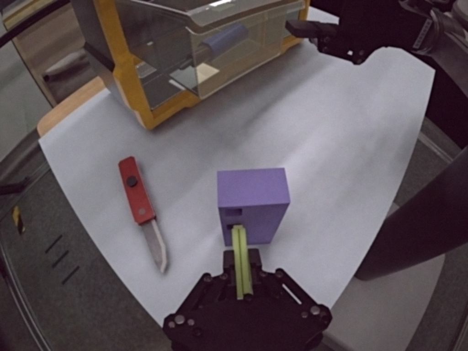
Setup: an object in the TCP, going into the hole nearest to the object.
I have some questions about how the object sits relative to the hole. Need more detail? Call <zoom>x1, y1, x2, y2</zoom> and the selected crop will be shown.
<zoom>180, 170, 280, 270</zoom>
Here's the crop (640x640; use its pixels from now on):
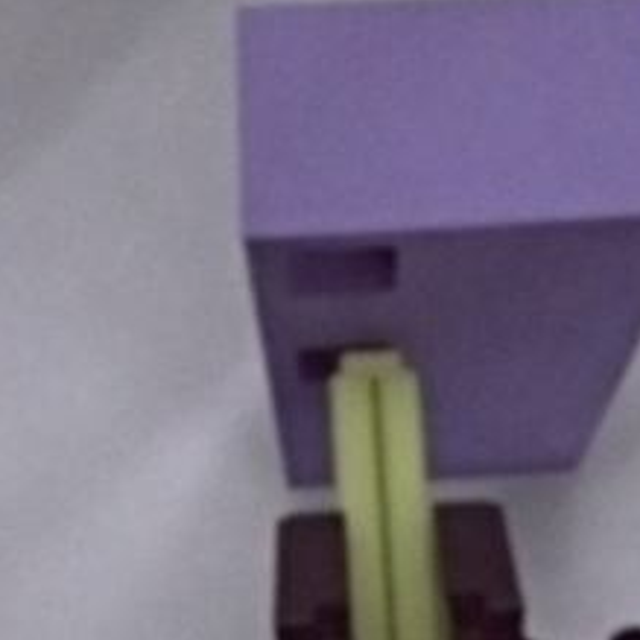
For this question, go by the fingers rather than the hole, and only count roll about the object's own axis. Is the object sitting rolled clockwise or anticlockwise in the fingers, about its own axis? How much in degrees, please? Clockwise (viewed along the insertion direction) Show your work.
Across its leading end, its midline runs from (340, 363) to (399, 360)
Square in the fingers, that would run from (340, 363) to (399, 360)
So it's rolled about 0°
=> 0°
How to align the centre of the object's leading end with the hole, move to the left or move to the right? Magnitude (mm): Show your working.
Leading end at (370, 362), hole at (344, 363)
Gap along the axis ≈ 2.3 mm
Pushed straight in, it lands at (368, 344)
Its miss has a component of 25.5 px to the right
Scale that way ≈ 7.99 px/mm
Offset = 25.5 / 7.99 = 3.2 mm
=> left, 3.2 mm
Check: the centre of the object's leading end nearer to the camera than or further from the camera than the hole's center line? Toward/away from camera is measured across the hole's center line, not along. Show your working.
Leading end at (370, 362), hole at (344, 363)
Gap along the axis ≈ 2.3 mm
Pushed straight in, it lands at (368, 344)
Its miss has a component of 17.4 px nearer to the camera
Scale that way ≈ 2.6 px/mm
Offset = 17.4 / 2.6 = 6.7 mm
=> nearer
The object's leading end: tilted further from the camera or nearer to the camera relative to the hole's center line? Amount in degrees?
nearer, 1°
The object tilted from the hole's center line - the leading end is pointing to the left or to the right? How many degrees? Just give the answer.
0°
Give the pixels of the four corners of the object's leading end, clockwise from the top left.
(340, 351), (400, 348), (398, 371), (341, 375)
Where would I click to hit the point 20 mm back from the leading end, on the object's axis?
(380, 520)
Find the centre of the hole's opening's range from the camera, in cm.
19.9 cm
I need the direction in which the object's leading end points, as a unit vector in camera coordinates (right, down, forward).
[-0.06, -0.87, 0.50]
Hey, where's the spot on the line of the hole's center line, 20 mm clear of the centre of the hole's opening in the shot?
(353, 515)
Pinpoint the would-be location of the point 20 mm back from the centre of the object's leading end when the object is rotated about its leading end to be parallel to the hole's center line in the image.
(380, 519)
